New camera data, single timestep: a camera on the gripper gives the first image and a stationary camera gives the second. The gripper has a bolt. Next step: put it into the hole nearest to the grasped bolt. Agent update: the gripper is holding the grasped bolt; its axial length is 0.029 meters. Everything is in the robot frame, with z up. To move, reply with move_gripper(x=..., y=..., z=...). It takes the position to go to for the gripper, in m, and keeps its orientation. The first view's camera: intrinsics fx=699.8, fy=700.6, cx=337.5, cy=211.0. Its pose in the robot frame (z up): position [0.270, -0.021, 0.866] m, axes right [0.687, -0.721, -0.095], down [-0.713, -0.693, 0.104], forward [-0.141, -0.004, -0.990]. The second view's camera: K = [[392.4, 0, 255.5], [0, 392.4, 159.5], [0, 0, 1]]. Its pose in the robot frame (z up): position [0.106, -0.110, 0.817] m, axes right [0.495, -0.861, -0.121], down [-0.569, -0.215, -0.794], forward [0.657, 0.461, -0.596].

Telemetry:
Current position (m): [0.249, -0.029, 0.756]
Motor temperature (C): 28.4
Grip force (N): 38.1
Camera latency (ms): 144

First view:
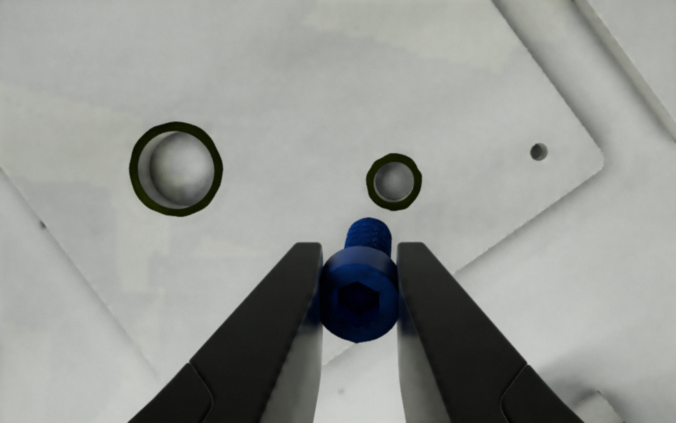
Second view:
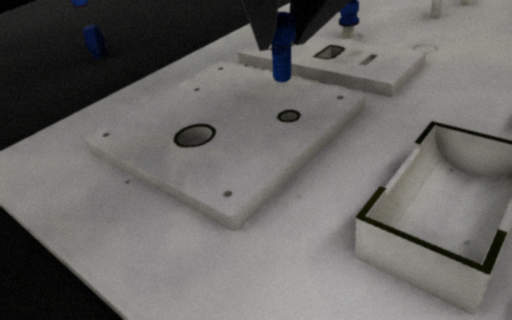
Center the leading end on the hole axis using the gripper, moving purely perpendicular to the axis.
move_gripper(x=0.258, y=-0.026, z=0.756)
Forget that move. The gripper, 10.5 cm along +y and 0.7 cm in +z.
move_gripper(x=0.249, y=0.076, z=0.763)
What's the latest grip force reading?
38.1 N
